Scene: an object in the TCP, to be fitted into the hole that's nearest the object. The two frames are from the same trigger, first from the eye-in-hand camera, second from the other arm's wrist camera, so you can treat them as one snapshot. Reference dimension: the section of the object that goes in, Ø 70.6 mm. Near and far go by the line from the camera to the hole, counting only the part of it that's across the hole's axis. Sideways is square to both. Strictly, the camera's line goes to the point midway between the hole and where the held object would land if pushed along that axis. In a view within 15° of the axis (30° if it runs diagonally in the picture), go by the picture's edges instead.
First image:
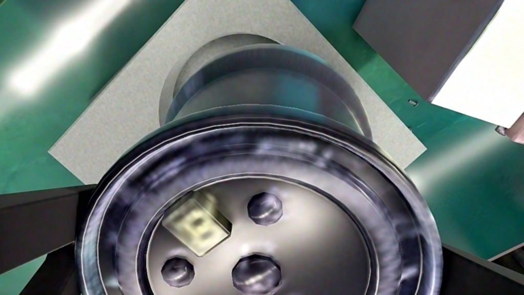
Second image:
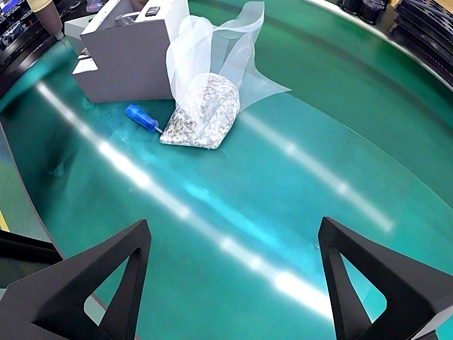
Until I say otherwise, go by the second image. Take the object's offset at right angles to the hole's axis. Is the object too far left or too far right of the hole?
left
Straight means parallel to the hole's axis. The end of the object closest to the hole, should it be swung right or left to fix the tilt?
It should be swung left.
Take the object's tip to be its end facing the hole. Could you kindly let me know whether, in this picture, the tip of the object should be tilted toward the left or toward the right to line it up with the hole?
The tip should be tilted toward the left.
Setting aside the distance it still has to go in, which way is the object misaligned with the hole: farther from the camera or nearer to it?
Nearer
